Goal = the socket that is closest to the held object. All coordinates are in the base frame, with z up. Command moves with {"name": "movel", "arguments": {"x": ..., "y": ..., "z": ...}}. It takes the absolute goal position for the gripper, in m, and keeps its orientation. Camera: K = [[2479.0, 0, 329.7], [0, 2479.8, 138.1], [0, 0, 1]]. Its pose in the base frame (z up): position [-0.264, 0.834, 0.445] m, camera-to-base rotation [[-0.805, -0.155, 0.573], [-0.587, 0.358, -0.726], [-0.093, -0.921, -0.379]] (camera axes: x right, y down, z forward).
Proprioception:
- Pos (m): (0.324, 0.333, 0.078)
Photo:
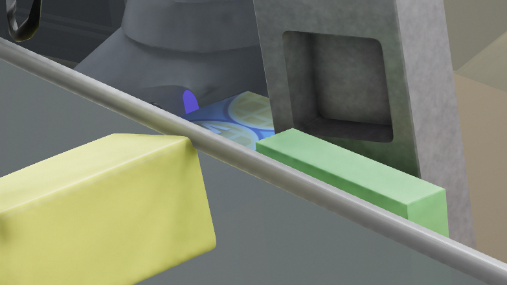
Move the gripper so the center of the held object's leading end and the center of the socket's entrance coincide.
{"name": "movel", "arguments": {"x": 0.331, "y": 0.216, "z": 0.074}}
